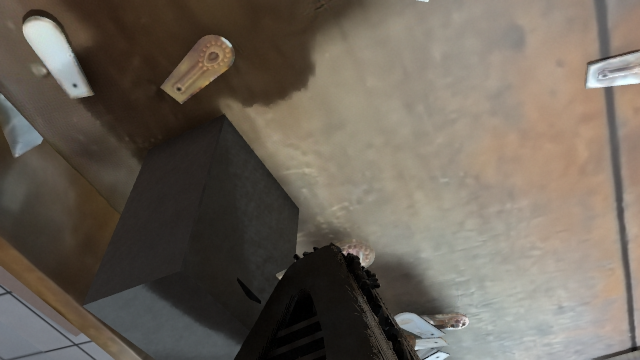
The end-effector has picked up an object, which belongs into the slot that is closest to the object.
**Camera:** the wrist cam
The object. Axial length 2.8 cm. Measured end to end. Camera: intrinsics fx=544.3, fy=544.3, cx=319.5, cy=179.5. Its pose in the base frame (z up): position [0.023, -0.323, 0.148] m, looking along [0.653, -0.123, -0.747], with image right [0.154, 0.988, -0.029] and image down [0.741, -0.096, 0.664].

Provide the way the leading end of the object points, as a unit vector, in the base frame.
[0.41, -0.91, 0.01]
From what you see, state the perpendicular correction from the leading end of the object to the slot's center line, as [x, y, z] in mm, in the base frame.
[-1.8, -0.7, 1.3]
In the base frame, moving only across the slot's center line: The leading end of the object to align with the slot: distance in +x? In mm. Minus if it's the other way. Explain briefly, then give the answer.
Move down in the image ≈ -0.4 mm, along [0.64, 0.23, 0.73]
Move away from the camera ≈ -2.3 mm, along [0.69, 0.25, -0.68]
x: -0.4 × 0.64 + -2.3 × 0.69 = -1.8 mm
So: -1.8
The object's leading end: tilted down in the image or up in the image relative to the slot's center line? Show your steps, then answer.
Leading end at [285, 283]
20 mm back along its center line: [345, 258]
If it were straight, that would be at [348, 262]
The difference has a component of 4.3 px up in the image
At about 3.78 px/mm, that's 4.3 / 3.78 = 1.1 mm
Its tail end leans asin(1.1 / 20) = 3° that way, so its leading end points down in the image
So: Down
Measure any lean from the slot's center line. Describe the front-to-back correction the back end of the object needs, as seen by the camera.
Leaning away from the camera
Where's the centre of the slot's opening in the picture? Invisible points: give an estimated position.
[248, 293]
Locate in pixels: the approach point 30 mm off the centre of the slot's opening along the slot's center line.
[343, 262]
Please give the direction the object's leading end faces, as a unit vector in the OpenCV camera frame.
[-0.84, 0.40, 0.38]
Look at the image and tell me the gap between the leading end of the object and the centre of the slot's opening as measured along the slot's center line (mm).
10.7
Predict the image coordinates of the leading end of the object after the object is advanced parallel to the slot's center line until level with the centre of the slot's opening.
[253, 293]
